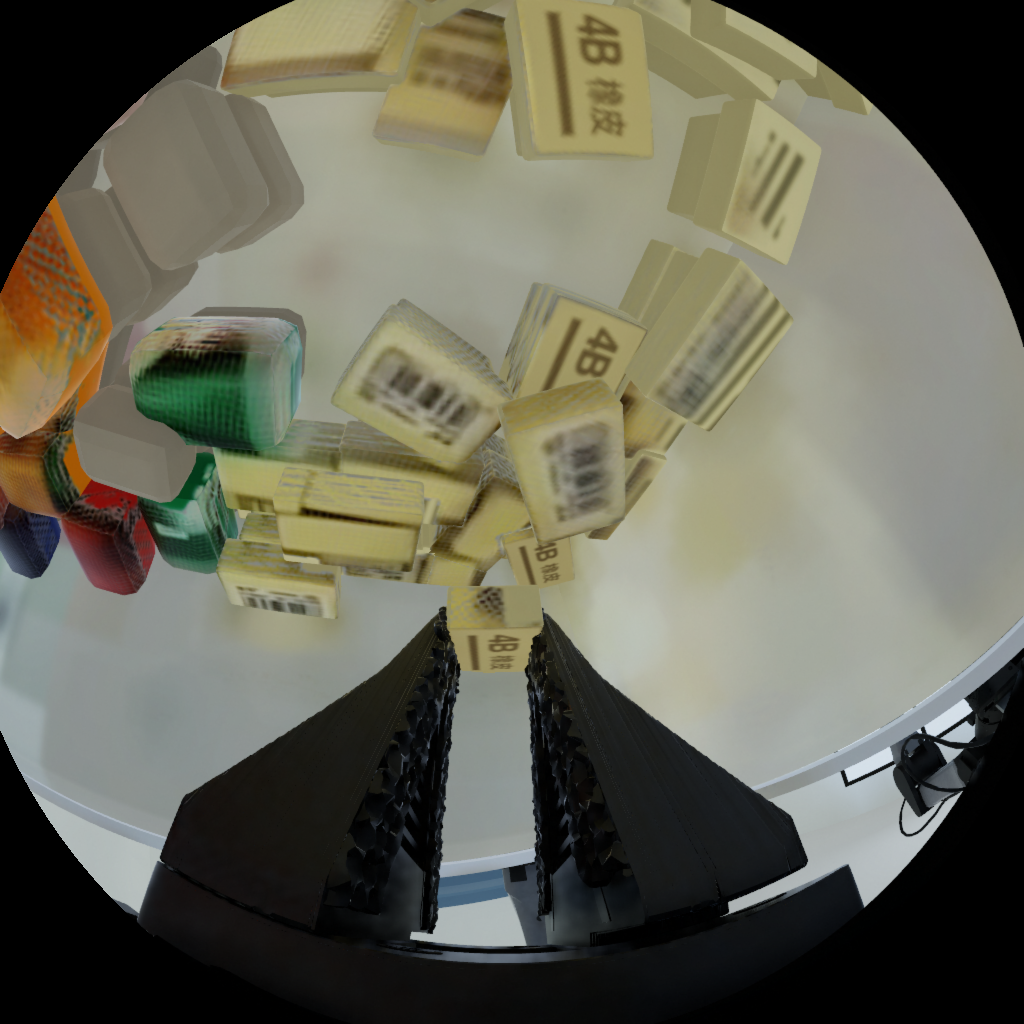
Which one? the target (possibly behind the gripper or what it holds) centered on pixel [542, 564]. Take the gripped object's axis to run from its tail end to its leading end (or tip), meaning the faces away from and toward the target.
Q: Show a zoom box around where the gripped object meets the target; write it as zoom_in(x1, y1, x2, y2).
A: zoom_in(320, 470, 630, 780)
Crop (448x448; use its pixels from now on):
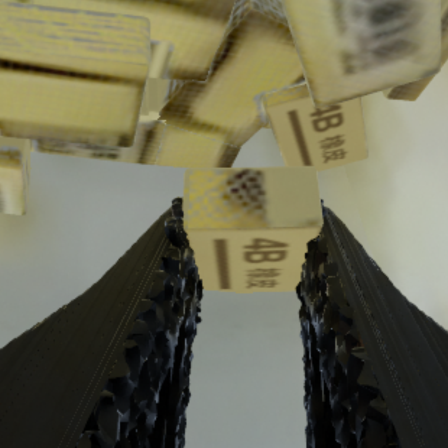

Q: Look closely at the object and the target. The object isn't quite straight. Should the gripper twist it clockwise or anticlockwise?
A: anticlockwise

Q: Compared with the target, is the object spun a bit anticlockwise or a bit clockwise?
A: clockwise

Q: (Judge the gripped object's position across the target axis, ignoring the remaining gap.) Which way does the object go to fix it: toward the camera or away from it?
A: Away from the camera, 2.2 mm.

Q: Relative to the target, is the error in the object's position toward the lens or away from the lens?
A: Toward the lens

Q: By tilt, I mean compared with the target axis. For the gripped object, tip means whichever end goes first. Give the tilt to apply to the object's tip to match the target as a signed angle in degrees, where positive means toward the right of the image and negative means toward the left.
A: -7°

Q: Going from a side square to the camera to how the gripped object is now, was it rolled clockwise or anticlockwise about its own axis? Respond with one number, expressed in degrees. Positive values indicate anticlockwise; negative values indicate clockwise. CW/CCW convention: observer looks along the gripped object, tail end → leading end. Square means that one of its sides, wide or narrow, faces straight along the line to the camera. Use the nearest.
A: -1

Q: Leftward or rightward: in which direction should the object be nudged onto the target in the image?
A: Rightward

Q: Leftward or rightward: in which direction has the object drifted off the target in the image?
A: Leftward
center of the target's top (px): (321, 136)
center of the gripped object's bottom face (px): (249, 209)
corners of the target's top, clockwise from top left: (262, 107), (361, 80), (370, 159), (289, 181)
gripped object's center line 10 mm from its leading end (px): (252, 260)
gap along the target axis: 13.9 mm
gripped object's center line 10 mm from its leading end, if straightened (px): (258, 259)
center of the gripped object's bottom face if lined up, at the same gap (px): (338, 196)
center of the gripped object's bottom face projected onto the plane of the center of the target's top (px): (239, 147)
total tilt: 7°
